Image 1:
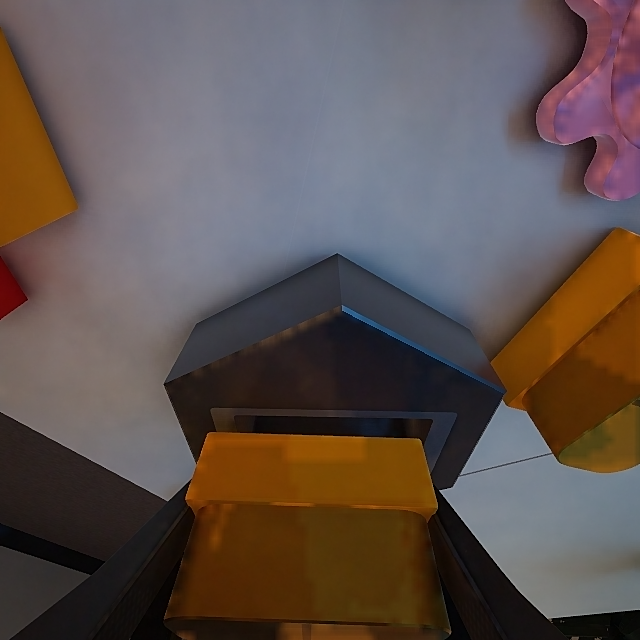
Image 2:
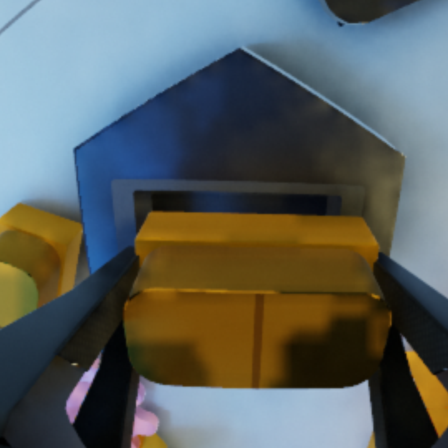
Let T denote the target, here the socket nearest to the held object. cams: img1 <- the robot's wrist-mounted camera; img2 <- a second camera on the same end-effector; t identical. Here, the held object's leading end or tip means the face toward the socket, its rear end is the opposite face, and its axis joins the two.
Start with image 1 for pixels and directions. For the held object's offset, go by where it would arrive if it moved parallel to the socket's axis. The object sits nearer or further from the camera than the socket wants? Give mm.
Nearer, 3.1 mm.
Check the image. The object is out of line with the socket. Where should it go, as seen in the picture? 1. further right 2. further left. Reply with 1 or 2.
1
